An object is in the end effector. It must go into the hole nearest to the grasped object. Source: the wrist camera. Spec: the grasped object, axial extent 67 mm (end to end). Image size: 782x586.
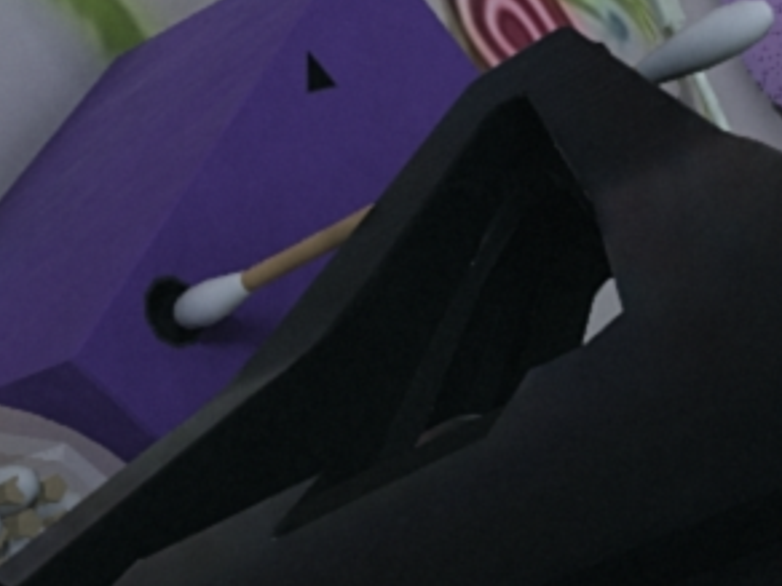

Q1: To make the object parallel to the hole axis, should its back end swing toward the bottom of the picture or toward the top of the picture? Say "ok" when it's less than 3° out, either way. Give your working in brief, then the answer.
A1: Leading end at [178, 317]
50 mm back along its center line: [594, 102]
If it were straight, that would be at [591, 157]
The difference has a component of 50.9 px toward the top of the picture
At about 12.11 px/mm, that's 50.9 / 12.11 = 4.2 mm
Its back end leans asin(4.2 / 50) = 5° that way, so its leading end points toward the bottom of the picture
=> Down

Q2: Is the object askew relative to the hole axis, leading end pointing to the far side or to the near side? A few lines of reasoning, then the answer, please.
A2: If it were straight, the object would be seen about 44° from end-on
It's seen about 49° from end-on
Its back end leans 49 - 44 = 5° to the far side, so its leading end points to the near side
=> Near side

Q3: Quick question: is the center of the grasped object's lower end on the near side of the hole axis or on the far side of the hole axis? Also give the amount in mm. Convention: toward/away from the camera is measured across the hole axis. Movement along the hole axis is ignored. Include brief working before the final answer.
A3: Leading end at [178, 317], hole at [174, 311]
Gap along the axis ≈ 0.5 mm
Pushed straight in, it lands at [175, 319]
Its miss has a component of 1.8 px to the near side
Scale that way ≈ 7.52 px/mm
Offset = 1.8 / 7.52 = 0.2 mm
=> 0.2 mm to the near side
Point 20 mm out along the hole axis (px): [318, 255]
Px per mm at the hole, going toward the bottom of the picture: 10.0
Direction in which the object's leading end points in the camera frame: [-0.81, 0.42, 0.42]
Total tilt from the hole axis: 7°
